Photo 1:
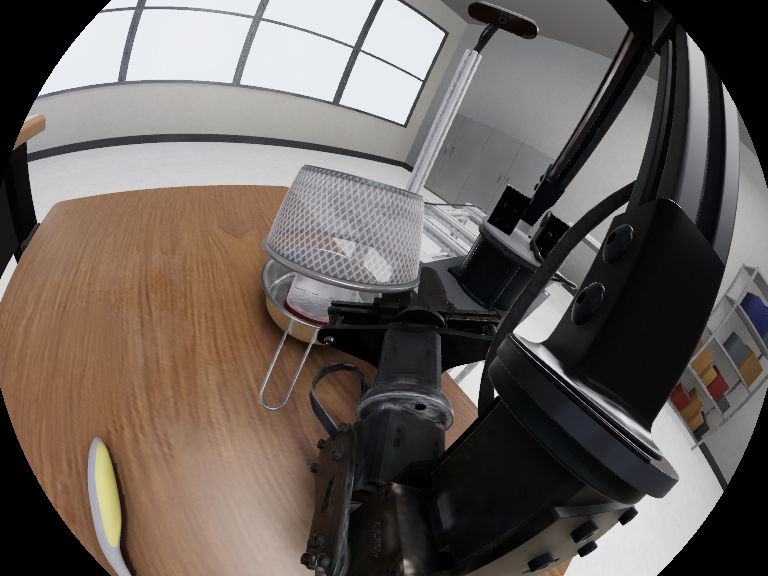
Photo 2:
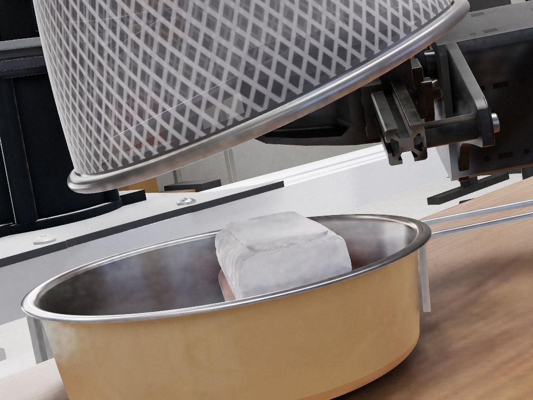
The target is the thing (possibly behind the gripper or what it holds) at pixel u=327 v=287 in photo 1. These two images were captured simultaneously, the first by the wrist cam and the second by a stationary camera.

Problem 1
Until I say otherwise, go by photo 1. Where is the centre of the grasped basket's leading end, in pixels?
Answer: x=342, y=257

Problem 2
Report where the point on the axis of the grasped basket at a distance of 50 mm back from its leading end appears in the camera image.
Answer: x=362, y=187

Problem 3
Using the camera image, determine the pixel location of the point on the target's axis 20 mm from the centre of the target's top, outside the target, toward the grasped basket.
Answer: x=333, y=266

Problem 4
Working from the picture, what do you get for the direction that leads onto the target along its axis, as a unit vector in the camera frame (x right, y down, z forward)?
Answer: [-0.36, 0.75, 0.56]

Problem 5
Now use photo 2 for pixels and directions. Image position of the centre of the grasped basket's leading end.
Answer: x=266, y=101

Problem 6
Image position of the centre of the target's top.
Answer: x=273, y=226

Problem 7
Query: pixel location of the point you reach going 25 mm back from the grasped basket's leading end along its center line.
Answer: x=226, y=13

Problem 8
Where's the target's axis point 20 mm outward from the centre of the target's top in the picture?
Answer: x=260, y=151

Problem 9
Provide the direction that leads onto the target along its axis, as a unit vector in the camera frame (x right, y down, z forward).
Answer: [0.17, 0.98, 0.12]

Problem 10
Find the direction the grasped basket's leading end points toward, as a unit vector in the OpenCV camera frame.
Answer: [0.41, 0.89, 0.21]

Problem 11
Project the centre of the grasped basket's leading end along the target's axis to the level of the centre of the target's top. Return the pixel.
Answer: x=287, y=221

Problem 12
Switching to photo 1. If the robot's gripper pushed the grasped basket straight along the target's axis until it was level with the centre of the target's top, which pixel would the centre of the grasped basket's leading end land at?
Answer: x=331, y=292

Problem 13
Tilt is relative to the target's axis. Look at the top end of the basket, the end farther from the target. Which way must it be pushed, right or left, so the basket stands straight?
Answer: Right

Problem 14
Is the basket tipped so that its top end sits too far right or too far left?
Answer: left

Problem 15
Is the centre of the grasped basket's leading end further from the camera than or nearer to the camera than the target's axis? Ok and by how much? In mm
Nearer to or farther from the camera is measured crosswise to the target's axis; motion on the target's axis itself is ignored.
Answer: nearer, 4.2 mm

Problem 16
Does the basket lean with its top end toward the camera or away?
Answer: away

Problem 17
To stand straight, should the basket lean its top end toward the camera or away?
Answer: toward

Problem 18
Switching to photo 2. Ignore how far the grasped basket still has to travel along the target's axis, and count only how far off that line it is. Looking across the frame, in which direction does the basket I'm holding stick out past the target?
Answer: To the right.

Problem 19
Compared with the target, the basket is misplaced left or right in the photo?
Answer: Right
